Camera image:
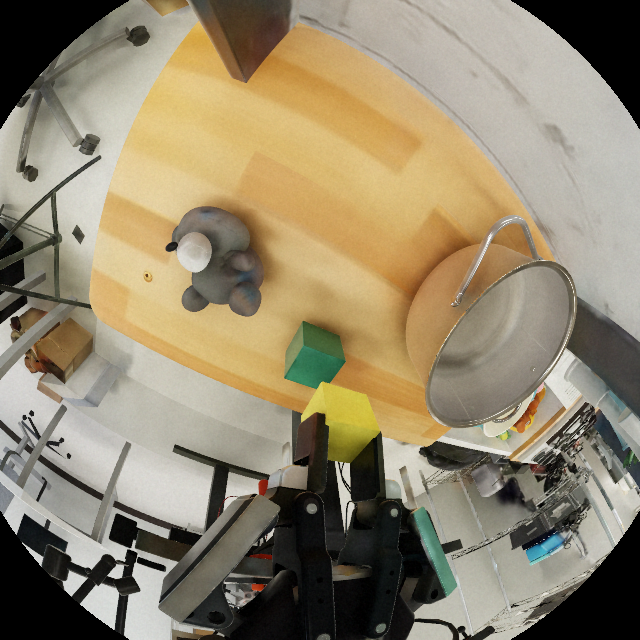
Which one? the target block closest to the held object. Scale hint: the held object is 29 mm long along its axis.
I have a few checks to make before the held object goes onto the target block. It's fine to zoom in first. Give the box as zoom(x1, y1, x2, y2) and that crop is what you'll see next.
zoom(240, 310, 410, 480)
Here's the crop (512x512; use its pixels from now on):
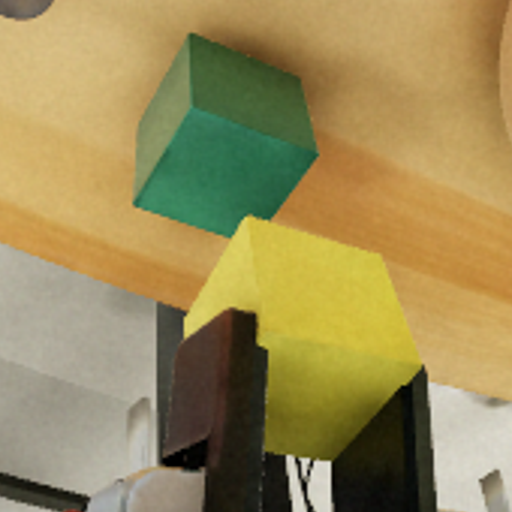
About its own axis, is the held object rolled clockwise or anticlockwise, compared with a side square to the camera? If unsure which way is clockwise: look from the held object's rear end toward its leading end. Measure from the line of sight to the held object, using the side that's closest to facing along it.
clockwise
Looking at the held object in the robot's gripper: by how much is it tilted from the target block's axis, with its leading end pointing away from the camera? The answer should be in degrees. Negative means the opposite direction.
6
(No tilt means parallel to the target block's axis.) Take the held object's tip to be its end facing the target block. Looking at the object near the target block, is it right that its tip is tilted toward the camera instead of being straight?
No
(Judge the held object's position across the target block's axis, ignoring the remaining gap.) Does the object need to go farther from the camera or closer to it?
Closer to the camera, by 9 mm.
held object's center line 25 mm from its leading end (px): (302, 387)
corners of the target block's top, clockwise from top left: (191, 105), (322, 154), (252, 247), (130, 207)
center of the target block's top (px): (224, 182)
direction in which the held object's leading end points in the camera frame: [-0.10, -0.40, 0.91]
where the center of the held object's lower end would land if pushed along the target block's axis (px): (269, 208)
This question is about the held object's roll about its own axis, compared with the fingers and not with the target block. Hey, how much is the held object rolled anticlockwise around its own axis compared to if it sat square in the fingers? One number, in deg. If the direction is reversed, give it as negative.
2
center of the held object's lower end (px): (281, 289)
